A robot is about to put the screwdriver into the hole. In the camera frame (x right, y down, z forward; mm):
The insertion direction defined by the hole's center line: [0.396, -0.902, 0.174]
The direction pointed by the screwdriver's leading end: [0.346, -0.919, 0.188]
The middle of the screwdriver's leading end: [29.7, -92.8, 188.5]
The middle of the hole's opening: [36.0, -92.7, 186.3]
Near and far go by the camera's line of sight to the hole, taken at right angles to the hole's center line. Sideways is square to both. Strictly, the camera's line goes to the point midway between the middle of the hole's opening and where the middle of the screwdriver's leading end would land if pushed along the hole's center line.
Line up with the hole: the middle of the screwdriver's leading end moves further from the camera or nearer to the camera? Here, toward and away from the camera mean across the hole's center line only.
nearer
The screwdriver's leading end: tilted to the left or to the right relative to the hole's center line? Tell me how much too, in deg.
left, 3 deg
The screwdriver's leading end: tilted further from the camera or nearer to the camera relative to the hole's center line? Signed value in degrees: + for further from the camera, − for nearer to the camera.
1
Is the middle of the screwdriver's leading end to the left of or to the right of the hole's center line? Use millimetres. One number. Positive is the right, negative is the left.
-5.7
